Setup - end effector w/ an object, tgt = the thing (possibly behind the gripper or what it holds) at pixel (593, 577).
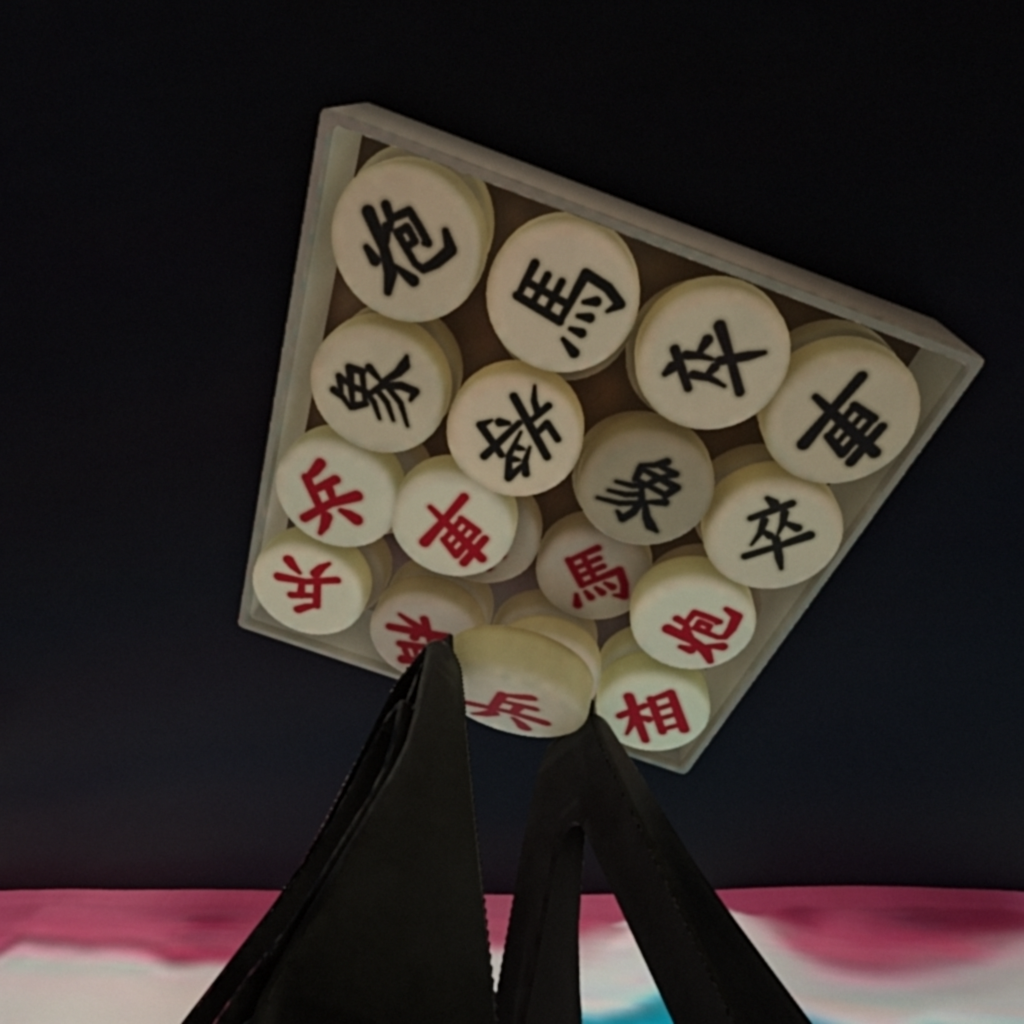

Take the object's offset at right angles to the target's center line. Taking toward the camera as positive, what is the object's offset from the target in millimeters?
8.2 mm
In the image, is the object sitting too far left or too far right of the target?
Left
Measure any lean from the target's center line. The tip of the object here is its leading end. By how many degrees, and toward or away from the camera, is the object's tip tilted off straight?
21 degrees, toward the camera.
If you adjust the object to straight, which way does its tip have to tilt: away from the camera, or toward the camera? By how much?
Away from the camera, 21 degrees
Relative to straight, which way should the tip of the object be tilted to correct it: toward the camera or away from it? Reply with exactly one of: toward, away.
away
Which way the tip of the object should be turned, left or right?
It should be turned to the left.
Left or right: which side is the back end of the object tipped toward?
Left
